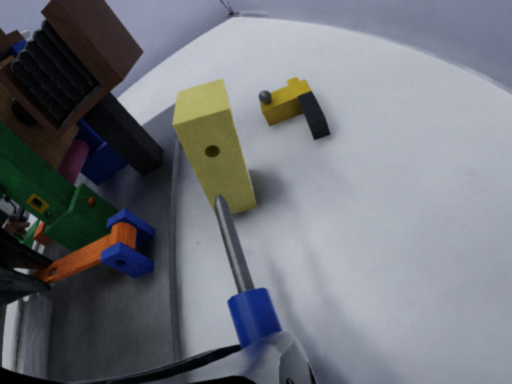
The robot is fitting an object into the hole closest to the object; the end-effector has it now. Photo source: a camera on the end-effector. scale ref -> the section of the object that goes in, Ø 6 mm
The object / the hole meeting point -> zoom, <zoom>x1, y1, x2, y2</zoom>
<zoom>140, 100, 300, 260</zoom>
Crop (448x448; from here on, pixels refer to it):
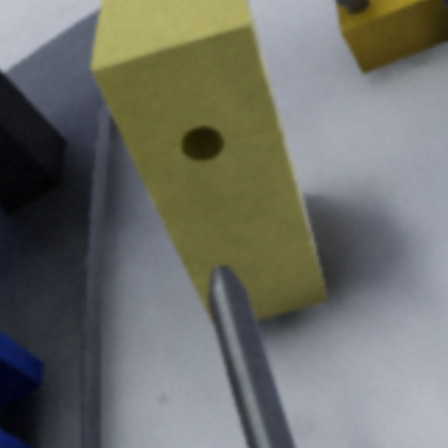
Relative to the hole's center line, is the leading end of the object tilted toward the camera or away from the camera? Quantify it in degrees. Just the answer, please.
Toward, 7 deg
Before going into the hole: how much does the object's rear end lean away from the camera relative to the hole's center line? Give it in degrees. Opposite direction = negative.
7
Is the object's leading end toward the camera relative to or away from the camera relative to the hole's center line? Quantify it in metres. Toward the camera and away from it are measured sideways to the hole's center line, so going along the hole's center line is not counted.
Away, 0.0060 m
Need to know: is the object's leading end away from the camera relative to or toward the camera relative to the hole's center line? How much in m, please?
Away, 0.0060 m
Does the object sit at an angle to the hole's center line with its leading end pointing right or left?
Left
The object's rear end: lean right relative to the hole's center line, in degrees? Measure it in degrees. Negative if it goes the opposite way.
7
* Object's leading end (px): [220, 269]
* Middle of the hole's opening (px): [202, 144]
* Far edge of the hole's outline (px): [203, 160]
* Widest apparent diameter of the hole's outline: 43 px
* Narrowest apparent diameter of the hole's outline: 34 px
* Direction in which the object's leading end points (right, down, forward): [-0.30, -0.78, 0.55]
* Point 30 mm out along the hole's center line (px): [215, 276]
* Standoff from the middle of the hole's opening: 0.0233 m
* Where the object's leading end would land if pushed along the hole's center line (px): [209, 171]
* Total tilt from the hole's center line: 10 deg
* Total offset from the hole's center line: 0.0061 m
